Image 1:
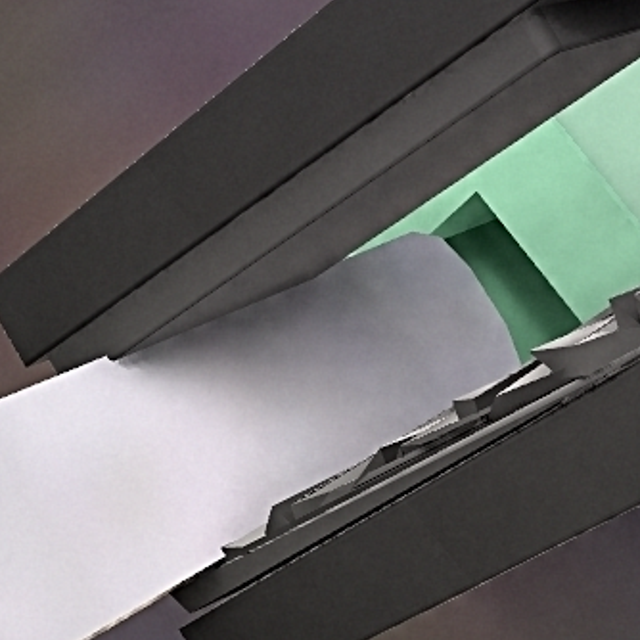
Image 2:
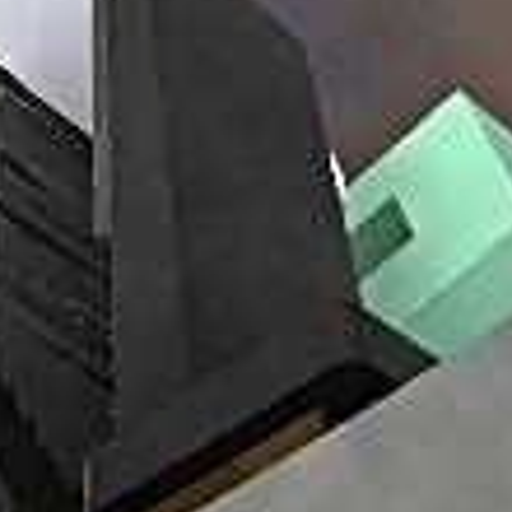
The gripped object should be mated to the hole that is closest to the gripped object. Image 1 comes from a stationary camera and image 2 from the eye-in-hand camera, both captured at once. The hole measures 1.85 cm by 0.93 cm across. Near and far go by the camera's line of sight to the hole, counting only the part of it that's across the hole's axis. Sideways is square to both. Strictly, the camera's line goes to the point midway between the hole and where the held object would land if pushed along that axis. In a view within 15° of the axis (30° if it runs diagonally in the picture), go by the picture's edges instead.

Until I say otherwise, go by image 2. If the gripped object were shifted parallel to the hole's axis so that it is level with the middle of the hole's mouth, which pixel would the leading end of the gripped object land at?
(355, 254)

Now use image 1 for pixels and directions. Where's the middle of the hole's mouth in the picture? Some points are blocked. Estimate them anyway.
(504, 299)

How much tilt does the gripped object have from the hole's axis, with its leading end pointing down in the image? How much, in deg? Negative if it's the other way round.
-1

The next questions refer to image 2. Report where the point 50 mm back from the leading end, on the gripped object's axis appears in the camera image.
(34, 4)

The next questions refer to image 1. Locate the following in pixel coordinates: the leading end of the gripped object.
(461, 315)

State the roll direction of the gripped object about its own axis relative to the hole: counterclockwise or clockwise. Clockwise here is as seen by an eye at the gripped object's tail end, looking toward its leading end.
Clockwise

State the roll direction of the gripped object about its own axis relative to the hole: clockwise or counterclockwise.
Clockwise

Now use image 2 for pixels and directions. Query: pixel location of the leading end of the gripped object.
(314, 226)

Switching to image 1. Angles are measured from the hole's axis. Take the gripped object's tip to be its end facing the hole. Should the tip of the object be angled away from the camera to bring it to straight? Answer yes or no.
yes

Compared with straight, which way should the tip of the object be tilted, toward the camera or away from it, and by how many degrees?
Away from the camera, 4°

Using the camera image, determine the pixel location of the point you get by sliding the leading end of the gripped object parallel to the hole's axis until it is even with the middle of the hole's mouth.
(498, 297)

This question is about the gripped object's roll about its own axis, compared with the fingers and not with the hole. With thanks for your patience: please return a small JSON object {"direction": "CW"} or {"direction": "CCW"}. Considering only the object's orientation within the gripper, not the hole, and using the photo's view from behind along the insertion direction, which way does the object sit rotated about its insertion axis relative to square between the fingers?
{"direction": "CCW"}

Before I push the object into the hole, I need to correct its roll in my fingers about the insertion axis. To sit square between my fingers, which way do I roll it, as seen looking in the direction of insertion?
Clockwise

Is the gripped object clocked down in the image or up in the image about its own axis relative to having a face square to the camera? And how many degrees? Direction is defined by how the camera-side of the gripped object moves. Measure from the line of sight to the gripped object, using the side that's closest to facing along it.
Up, 7 degrees

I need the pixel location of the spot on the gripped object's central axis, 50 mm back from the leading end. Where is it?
(120, 484)

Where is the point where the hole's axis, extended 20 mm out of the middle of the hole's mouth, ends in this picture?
(410, 344)

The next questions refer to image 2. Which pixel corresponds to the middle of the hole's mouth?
(353, 258)

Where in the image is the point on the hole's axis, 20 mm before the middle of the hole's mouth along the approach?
(253, 188)

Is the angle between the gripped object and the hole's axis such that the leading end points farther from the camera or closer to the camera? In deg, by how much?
Closer, 4 degrees

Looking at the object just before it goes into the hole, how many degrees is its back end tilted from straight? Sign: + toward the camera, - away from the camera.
-4°

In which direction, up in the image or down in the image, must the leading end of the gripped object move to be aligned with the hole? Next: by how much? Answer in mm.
Down, 0.6 mm

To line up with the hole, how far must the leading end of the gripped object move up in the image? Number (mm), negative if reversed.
-0.6
